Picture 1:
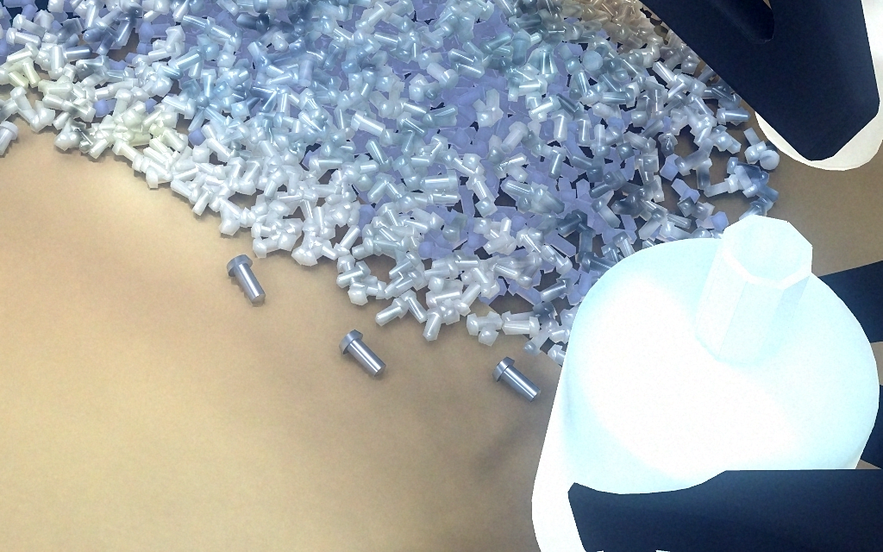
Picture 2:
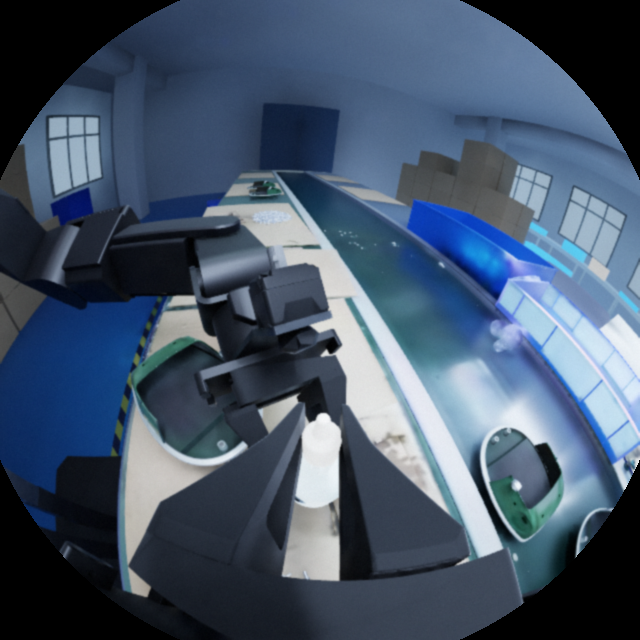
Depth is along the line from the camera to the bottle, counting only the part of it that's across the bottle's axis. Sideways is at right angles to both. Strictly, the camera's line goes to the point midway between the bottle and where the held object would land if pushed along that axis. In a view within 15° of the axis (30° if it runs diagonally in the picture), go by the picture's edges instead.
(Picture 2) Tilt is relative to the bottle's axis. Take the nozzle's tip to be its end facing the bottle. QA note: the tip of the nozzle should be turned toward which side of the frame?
Left
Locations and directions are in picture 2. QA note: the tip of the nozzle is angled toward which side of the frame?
Right
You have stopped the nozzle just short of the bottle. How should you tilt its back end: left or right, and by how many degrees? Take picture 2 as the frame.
Right, 6°
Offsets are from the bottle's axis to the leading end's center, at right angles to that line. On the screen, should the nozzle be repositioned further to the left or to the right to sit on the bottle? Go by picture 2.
It should be repositioned further to the right.
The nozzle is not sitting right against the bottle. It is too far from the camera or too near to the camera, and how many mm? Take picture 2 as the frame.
Too near to the camera, by 4 mm.
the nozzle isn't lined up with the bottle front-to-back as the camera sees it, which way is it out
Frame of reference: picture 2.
forward, toward the camera
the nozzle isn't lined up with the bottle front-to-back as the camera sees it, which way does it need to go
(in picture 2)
back, away from the camera
